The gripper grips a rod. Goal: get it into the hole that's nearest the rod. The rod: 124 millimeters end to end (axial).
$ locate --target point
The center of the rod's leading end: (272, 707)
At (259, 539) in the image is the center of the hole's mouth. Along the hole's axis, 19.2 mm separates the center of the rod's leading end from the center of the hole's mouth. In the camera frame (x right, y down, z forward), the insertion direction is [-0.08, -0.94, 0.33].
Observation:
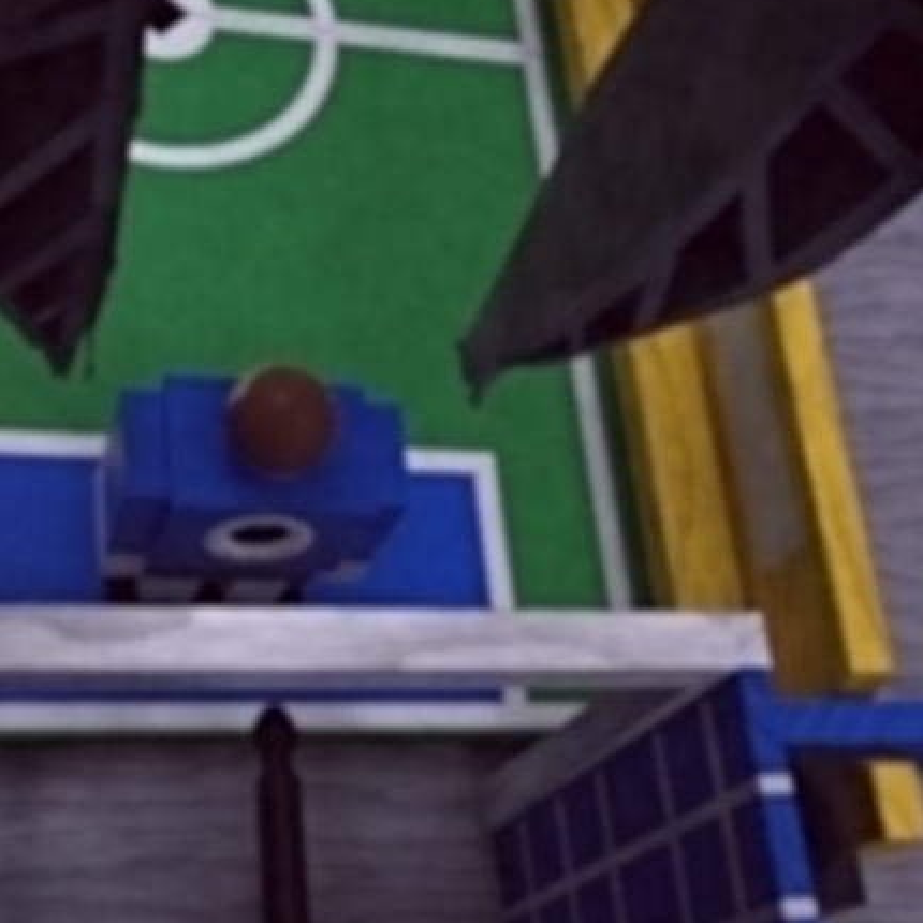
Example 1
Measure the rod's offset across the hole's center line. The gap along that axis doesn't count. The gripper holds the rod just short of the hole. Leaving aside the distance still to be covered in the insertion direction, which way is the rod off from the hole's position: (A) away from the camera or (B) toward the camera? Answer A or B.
A
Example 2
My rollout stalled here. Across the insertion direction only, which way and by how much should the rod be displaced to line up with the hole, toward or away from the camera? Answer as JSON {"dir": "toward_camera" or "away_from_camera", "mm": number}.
{"dir": "toward_camera", "mm": 1.5}
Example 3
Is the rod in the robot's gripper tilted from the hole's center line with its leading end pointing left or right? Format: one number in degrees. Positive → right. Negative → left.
+0.7
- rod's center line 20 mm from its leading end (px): (284, 889)
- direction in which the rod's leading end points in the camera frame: [-0.07, -0.93, 0.35]
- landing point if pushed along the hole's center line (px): (260, 544)
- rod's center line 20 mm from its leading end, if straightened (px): (287, 890)
